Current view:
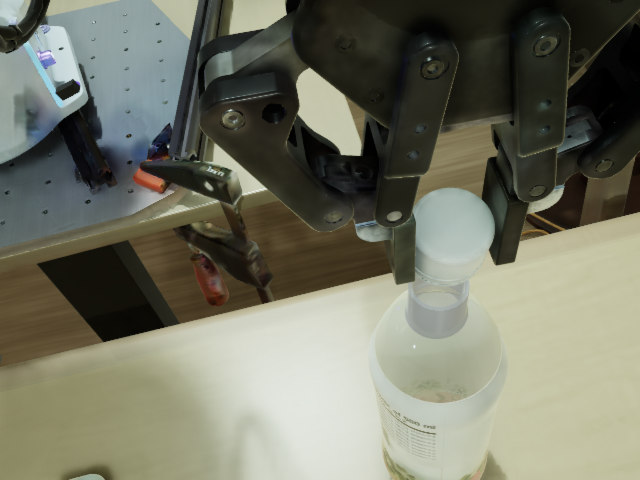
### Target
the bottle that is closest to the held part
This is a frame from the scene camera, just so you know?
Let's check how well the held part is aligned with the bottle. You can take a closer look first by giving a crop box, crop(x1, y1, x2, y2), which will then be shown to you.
crop(360, 150, 530, 320)
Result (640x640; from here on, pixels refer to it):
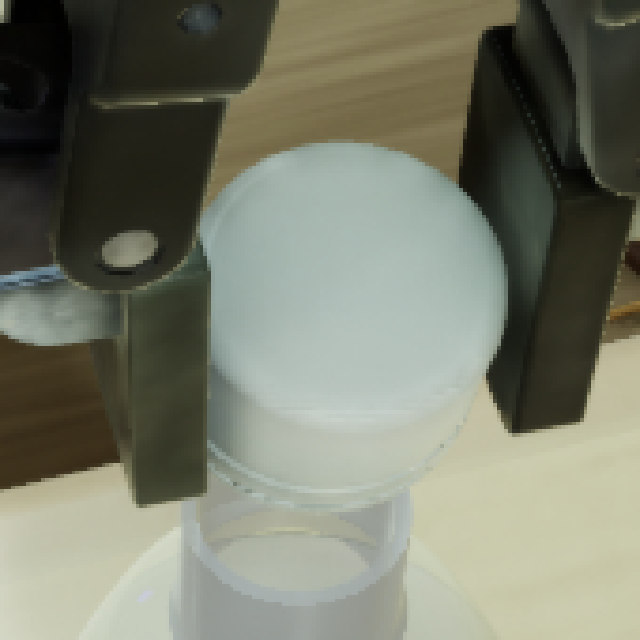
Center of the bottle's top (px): (296, 505)
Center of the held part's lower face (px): (314, 368)
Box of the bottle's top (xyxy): [179, 413, 413, 604]
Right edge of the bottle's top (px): (415, 511)
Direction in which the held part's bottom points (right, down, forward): [0.09, 0.39, 0.92]
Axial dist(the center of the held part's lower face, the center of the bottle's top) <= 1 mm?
No
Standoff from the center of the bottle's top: 22.2 mm
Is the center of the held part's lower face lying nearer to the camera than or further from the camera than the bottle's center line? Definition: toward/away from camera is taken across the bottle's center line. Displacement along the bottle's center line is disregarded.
Further
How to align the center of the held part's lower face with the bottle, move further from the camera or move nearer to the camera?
Nearer
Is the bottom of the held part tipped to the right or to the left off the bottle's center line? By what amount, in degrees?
5 degrees left
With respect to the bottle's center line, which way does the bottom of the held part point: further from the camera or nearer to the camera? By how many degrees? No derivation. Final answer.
15 degrees further
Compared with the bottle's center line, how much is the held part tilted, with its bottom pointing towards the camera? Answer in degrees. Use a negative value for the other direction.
-15
